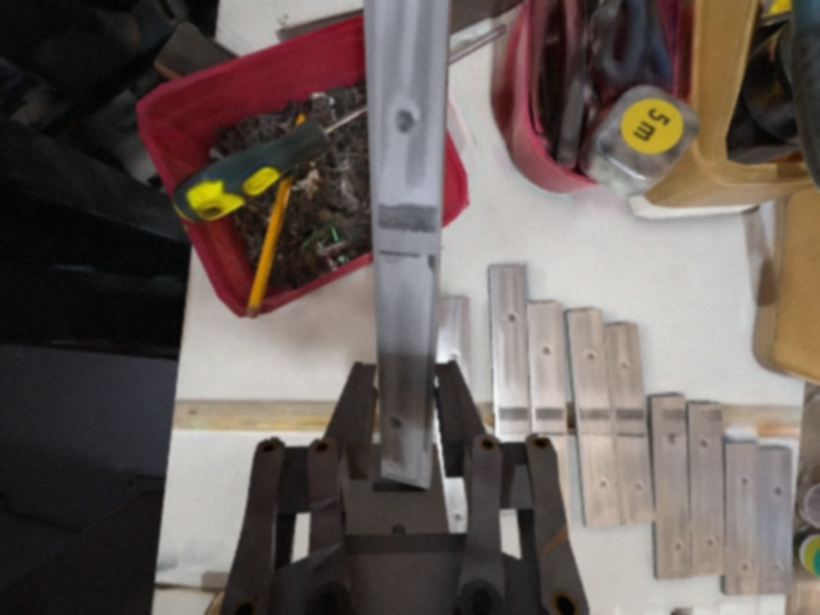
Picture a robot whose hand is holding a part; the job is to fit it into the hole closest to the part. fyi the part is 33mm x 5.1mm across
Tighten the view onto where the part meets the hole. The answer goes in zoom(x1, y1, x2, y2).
zoom(310, 330, 510, 530)
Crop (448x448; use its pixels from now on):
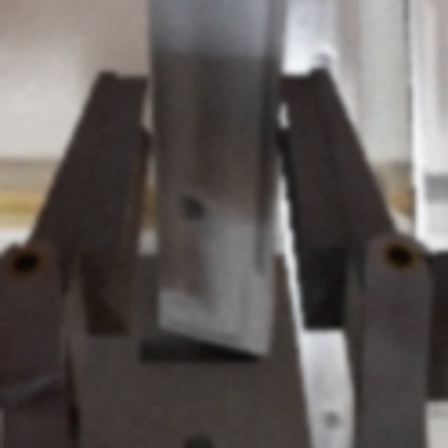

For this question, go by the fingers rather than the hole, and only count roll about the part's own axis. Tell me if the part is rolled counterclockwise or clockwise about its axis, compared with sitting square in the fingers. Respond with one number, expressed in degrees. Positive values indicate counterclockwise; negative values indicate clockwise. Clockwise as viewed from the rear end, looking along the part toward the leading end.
-17

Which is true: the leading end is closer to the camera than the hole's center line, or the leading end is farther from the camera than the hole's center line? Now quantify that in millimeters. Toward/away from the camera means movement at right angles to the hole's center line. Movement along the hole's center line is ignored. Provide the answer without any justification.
2.0 mm closer

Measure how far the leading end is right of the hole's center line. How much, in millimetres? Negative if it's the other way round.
4.5

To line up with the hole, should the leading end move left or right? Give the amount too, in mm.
4.5 mm left

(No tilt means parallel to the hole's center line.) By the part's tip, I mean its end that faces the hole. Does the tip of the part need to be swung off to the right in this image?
No.

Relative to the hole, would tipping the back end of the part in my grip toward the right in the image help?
Yes

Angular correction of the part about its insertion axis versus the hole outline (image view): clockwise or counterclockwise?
counterclockwise

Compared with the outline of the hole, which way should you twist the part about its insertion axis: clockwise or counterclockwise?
Twist it counterclockwise.

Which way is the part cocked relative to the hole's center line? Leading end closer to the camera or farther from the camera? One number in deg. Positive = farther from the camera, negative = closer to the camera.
-1

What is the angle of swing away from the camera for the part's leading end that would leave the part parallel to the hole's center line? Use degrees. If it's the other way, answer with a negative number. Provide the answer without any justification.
1

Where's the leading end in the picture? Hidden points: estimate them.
[214, 334]

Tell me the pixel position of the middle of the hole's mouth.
[198, 350]

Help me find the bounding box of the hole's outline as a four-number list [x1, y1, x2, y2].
[137, 338, 259, 363]

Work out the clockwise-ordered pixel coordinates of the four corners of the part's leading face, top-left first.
[164, 313], [271, 342], [267, 357], [158, 327]

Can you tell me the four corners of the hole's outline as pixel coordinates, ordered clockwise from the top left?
[139, 338], [257, 338], [259, 362], [137, 363]

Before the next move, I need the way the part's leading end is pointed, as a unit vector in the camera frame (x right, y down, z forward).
[-0.01, 0.93, 0.38]

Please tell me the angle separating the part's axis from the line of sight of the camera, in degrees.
39

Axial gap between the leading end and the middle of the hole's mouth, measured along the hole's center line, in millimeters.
9.6 mm

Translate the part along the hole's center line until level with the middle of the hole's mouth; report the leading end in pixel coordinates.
[213, 357]

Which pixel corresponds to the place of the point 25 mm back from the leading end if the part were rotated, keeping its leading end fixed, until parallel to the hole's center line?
[216, 272]
